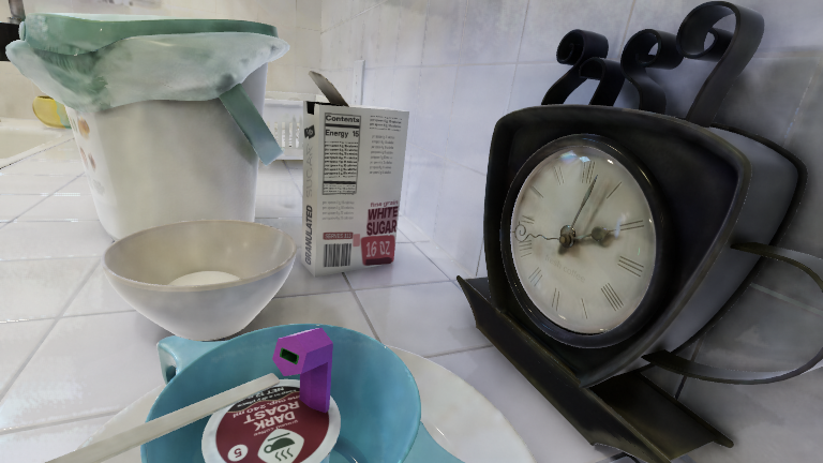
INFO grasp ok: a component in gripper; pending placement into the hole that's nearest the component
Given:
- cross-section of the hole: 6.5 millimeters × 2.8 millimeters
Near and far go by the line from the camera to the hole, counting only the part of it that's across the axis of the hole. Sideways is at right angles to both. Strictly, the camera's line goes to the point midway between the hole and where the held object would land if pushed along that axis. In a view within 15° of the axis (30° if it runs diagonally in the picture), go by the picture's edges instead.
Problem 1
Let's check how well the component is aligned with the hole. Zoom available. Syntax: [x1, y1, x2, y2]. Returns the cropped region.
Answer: [210, 330, 330, 450]
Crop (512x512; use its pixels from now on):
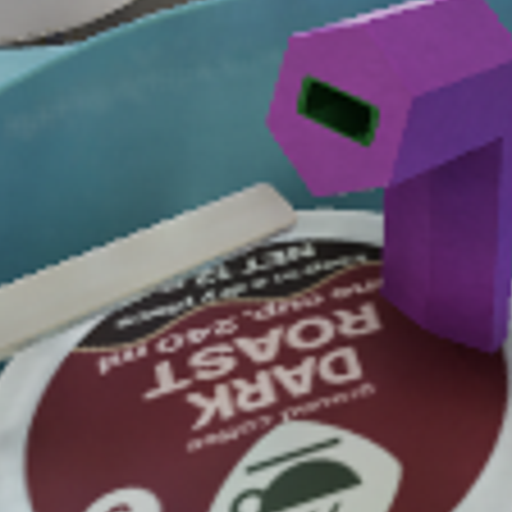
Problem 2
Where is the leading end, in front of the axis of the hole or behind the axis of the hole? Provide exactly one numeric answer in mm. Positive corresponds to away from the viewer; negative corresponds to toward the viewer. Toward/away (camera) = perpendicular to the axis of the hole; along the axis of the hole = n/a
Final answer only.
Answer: +7.7
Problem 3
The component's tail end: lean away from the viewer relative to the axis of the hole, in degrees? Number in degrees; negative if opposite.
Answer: +4.7
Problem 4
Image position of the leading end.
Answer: (281, 205)
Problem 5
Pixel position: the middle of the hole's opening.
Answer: (337, 110)
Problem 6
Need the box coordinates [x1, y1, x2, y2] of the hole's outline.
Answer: [302, 79, 373, 142]
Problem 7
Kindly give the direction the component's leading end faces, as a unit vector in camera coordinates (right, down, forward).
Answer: [0.43, 0.04, 0.90]
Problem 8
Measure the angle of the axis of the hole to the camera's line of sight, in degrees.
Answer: 40.0
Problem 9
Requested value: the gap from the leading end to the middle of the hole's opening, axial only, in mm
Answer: 0.5
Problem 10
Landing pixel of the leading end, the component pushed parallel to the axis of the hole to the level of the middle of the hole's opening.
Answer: (285, 203)
